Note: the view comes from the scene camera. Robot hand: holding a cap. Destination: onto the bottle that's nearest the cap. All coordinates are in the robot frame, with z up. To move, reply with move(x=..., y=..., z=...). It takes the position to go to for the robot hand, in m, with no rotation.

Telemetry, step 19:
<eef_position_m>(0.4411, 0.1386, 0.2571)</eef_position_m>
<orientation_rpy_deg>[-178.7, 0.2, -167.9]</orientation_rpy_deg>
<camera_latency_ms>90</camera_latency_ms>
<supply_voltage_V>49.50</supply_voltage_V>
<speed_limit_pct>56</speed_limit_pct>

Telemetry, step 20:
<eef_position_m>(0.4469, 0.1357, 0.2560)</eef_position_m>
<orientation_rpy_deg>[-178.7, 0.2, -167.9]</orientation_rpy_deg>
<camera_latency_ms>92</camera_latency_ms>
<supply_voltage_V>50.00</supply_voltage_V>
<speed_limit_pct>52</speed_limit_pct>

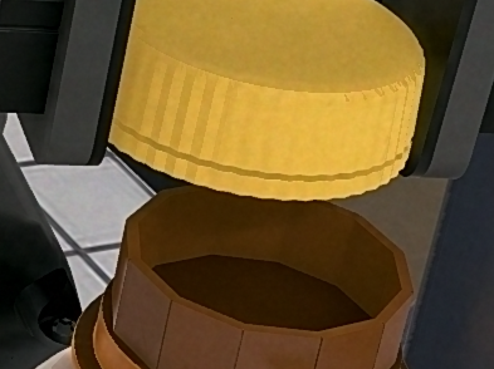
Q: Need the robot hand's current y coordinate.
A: 0.1357
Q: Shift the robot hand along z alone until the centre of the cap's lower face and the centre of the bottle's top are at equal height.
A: move(x=0.4469, y=0.1357, z=0.2472)
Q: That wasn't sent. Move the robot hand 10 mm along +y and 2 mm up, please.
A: move(x=0.4469, y=0.1457, z=0.2580)
